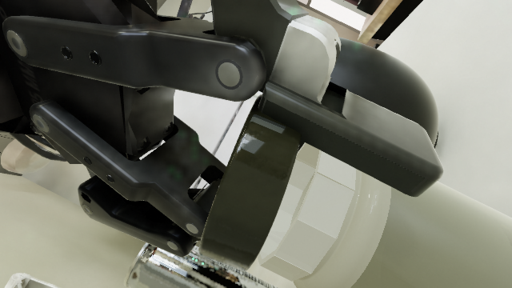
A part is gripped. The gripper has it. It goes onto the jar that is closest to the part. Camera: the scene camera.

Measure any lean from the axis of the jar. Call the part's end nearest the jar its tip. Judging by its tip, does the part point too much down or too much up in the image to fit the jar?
up
